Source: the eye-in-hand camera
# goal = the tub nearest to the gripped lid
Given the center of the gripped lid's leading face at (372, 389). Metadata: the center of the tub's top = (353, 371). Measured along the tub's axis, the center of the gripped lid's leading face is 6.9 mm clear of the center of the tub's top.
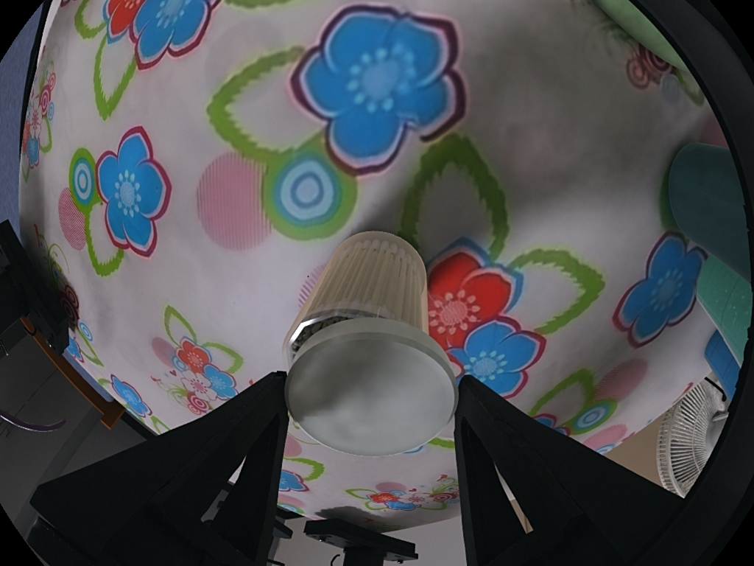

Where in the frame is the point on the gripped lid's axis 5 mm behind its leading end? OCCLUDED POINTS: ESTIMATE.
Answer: (372, 399)
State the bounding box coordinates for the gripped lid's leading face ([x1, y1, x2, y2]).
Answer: [290, 317, 453, 439]
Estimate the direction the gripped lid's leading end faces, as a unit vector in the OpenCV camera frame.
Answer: [0.00, -0.37, 0.93]
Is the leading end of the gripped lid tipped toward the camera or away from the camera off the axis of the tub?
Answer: away
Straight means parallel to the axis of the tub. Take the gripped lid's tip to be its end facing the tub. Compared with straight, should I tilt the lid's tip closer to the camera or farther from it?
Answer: Closer to the camera.
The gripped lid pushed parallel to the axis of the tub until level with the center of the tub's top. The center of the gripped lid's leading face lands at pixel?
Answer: (374, 374)
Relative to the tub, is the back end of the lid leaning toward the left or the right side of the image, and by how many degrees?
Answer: Toward the right side, 5.5 degrees
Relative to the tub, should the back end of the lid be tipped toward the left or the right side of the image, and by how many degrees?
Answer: Toward the left side, 5.5 degrees
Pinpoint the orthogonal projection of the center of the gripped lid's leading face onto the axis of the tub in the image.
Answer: (349, 386)
